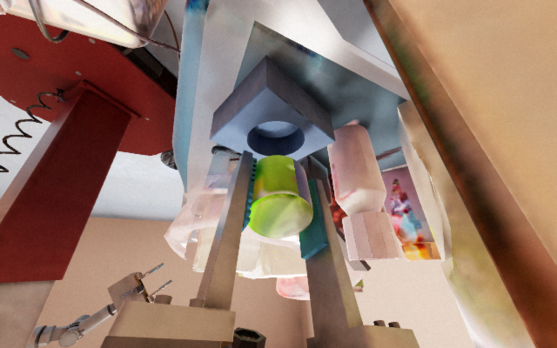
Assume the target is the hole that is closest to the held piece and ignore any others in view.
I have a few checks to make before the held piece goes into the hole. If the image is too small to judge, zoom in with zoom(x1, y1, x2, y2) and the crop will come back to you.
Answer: zoom(190, 70, 370, 250)
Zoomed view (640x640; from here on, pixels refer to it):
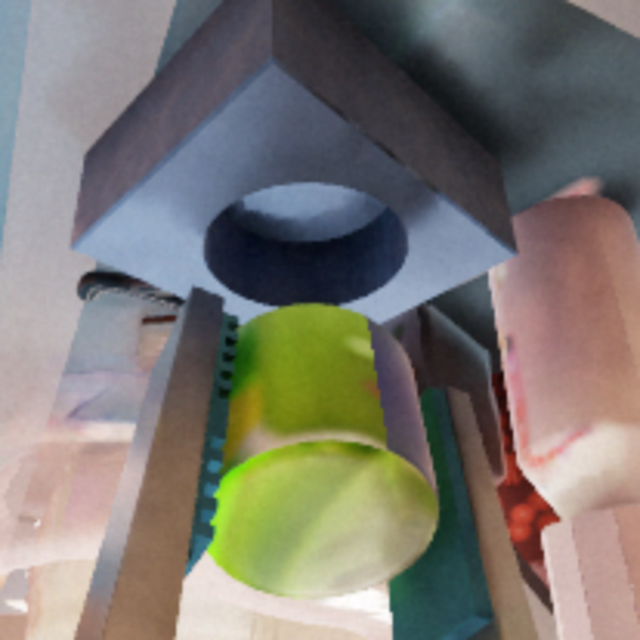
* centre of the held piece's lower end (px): [308, 392]
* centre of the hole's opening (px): [305, 255]
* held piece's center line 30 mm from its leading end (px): [318, 510]
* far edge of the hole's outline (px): [307, 309]
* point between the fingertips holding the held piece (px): [313, 386]
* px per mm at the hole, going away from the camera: 2.8
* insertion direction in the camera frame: [-0.03, -0.89, 0.45]
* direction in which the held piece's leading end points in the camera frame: [-0.06, -0.59, 0.80]
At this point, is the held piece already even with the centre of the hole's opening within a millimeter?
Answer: no
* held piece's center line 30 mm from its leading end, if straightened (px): [312, 549]
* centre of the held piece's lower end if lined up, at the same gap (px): [309, 390]
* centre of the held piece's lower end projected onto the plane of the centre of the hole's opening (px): [304, 257]
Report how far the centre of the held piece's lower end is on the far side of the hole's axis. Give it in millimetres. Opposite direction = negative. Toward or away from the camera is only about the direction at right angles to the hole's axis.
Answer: +1
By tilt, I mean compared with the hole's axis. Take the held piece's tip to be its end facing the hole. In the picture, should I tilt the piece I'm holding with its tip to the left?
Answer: No
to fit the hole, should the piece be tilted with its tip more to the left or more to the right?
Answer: right
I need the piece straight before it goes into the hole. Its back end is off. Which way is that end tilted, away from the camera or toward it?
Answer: Toward the camera.
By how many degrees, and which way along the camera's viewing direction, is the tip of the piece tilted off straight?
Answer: 27° away from the camera
